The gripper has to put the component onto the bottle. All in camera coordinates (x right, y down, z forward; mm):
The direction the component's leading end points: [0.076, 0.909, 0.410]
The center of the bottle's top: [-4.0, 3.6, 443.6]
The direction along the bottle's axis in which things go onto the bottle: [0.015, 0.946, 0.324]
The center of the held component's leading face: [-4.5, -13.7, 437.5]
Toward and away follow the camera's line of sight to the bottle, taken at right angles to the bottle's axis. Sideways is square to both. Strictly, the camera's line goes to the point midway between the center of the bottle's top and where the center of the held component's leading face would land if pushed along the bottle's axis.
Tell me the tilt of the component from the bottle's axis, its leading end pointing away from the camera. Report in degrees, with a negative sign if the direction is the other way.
5
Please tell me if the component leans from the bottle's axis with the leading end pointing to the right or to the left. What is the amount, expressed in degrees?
Right, 4°
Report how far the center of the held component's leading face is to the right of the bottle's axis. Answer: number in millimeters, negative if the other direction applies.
-0.2
